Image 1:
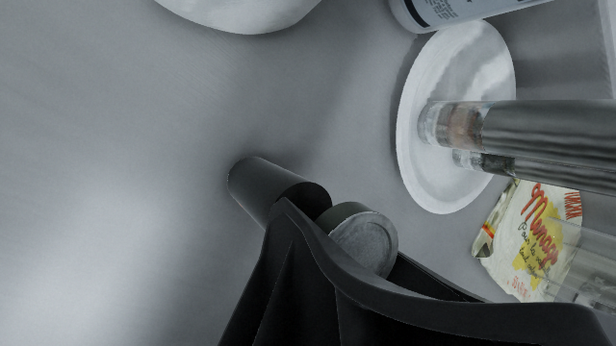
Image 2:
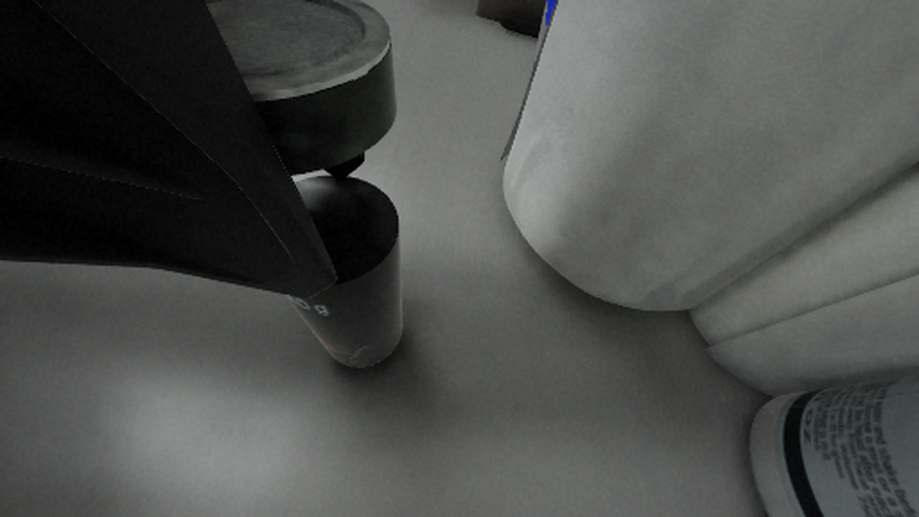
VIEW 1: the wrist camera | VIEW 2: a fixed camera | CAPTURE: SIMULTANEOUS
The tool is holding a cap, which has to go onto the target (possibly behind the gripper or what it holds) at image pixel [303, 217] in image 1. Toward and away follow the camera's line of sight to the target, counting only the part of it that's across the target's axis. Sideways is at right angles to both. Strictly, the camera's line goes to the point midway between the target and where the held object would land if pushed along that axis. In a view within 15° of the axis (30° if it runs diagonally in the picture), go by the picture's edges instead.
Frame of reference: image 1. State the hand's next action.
Tilt the cap's tail end 3.6° toward the top of the picture, pivoting on its leading end. Then guide it straight on.
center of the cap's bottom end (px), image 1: (342, 244)
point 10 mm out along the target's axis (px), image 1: (312, 223)
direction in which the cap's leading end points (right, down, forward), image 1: [-0.44, -0.24, 0.86]
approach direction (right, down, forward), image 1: [-0.50, -0.21, 0.84]
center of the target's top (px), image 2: (328, 224)
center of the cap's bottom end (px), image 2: (289, 105)
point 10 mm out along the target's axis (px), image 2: (320, 200)
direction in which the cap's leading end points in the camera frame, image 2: [-0.09, 0.57, 0.82]
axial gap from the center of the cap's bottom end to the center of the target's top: 36.3 mm
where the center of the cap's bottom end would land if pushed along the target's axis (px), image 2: (329, 224)
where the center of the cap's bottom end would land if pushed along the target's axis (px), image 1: (303, 216)
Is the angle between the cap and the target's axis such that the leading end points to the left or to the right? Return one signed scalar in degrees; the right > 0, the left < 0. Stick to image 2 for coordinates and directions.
1.7
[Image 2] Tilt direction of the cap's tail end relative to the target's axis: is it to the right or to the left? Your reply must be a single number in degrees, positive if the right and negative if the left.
-1.7
